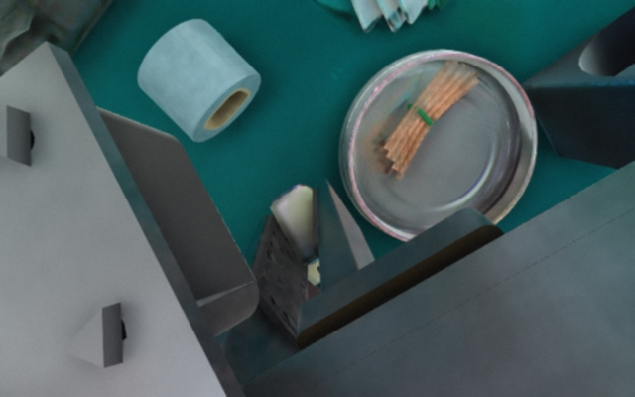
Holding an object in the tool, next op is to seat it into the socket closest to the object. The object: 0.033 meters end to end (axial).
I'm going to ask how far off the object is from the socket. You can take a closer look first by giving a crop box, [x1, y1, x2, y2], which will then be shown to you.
[170, 40, 380, 250]
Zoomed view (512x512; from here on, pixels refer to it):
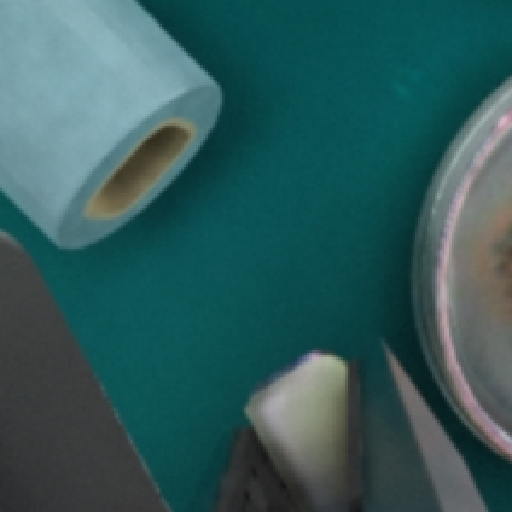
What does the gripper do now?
Swing the object's rear end 14° right and 14° away from the camera, pivoting on its leading end. Move the object 5.8 mm right and 1.8 mm towards the camera. Then guide it straight in.
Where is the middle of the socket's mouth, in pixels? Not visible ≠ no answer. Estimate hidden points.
[142, 170]
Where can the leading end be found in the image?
[291, 375]
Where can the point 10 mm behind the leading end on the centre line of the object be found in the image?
[324, 432]
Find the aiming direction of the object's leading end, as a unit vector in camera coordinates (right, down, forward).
[-0.50, -0.84, 0.22]
